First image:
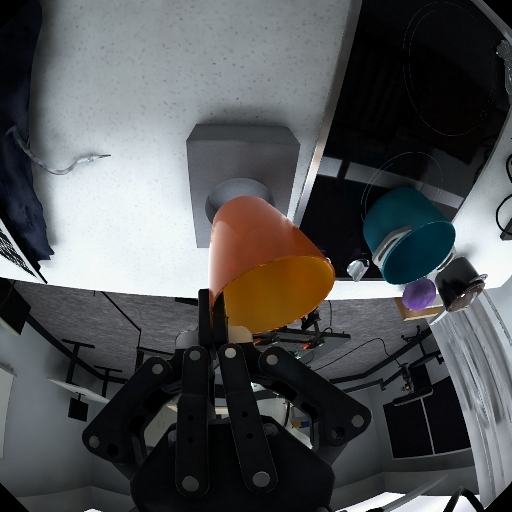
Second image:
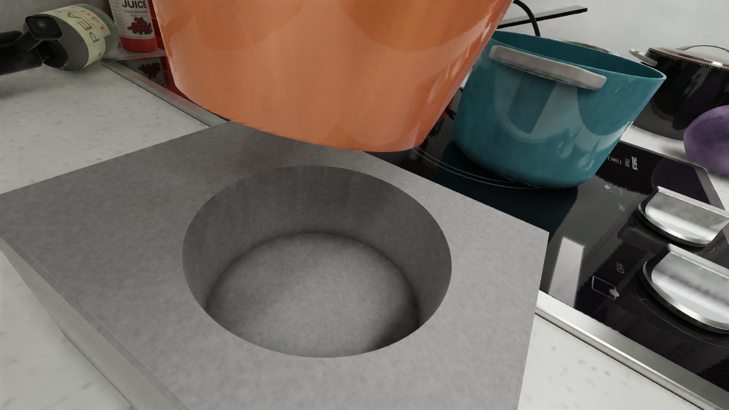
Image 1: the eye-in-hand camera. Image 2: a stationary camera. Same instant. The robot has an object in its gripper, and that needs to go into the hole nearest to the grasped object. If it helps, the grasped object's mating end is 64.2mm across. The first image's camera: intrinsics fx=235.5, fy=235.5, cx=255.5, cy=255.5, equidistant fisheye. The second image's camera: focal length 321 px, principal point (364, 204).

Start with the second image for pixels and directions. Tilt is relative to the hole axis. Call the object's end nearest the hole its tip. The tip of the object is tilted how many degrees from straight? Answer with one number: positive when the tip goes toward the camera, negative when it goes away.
+11°
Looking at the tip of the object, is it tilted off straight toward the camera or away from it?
Toward
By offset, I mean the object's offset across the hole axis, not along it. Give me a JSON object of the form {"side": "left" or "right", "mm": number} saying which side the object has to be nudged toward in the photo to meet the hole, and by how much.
{"side": "right", "mm": 6}
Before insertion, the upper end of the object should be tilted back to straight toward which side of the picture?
Left
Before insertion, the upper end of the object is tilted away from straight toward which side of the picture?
Right
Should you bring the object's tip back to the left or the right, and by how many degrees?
The right, 7°
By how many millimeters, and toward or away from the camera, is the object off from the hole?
6 mm away from the camera.
